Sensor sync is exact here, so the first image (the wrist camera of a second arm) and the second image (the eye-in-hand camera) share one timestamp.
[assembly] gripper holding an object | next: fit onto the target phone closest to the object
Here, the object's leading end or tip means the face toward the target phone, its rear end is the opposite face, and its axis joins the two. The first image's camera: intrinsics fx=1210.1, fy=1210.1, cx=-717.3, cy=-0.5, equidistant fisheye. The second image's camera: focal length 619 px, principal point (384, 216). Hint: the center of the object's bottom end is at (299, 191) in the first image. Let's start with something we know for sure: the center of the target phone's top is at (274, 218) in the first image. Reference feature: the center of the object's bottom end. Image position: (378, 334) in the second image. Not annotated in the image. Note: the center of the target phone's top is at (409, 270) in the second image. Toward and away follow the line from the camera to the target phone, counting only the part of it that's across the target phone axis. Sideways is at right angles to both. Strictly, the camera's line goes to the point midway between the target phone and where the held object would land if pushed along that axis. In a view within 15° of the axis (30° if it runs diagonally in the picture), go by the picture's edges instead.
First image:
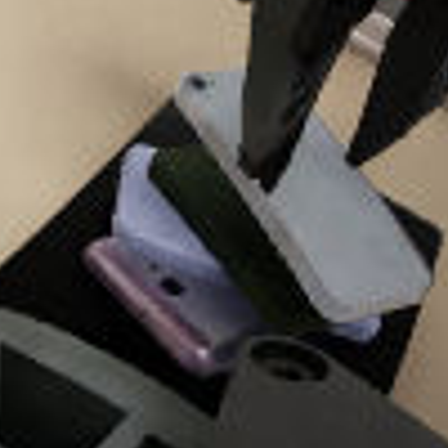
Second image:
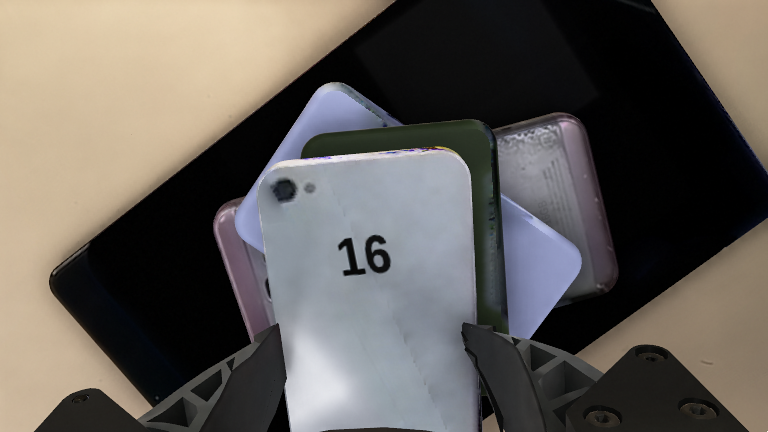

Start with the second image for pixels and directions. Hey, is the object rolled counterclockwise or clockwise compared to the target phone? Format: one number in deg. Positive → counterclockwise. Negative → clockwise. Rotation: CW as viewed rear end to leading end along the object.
0
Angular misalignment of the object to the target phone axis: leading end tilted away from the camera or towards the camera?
towards
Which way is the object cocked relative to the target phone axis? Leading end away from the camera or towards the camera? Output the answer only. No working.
towards
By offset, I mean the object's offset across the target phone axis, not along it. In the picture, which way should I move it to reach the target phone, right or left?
right
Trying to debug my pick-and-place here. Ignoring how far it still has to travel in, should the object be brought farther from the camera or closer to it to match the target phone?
Closer
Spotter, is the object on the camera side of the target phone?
No
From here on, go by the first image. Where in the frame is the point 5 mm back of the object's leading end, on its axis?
(305, 180)
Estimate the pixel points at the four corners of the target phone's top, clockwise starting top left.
(146, 147), (258, 138), (400, 292), (289, 318)
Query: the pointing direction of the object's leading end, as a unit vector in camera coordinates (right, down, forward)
[0.01, 0.81, 0.59]
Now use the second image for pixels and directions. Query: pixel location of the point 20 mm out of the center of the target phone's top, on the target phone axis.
(413, 285)
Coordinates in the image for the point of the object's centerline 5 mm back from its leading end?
(378, 341)
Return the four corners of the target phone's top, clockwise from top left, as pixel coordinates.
(297, 136), (495, 118), (513, 394), (328, 412)
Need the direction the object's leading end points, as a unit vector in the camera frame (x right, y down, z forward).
[-0.02, -0.27, 0.96]
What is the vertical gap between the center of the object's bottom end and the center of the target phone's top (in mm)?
23
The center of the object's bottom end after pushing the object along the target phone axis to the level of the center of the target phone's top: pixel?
(377, 311)
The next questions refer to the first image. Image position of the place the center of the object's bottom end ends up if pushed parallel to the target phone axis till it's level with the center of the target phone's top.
(272, 244)
